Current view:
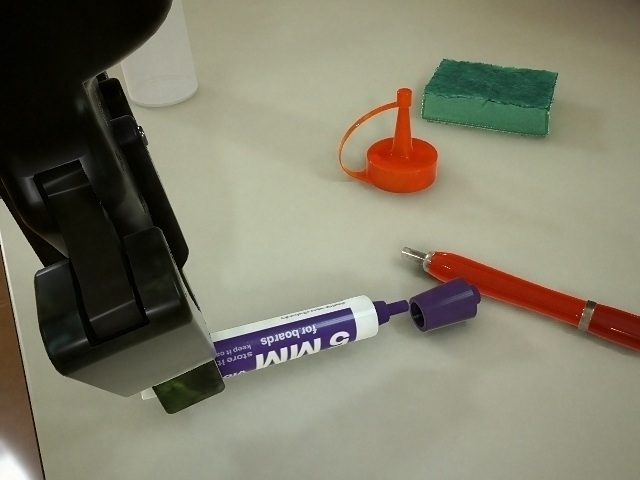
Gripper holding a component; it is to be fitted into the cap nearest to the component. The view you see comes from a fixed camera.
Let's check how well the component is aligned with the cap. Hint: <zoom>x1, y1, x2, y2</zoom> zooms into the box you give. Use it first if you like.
<zoom>340, 250, 440, 350</zoom>
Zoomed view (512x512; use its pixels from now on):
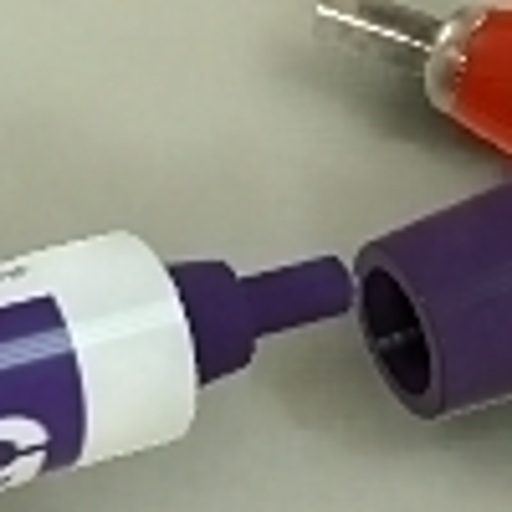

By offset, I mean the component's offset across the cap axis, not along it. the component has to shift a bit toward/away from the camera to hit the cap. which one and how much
away, 6 mm

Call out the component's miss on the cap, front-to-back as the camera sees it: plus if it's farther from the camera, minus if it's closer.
-6 mm
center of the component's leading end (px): (358, 278)
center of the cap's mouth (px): (396, 332)
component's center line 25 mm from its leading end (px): (81, 352)
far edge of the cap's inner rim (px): (372, 339)
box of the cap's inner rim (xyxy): [362, 267, 431, 395]
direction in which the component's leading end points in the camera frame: [0.92, -0.20, 0.34]
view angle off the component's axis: 63°
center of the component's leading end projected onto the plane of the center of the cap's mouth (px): (399, 264)
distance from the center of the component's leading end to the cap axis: 0.8 cm
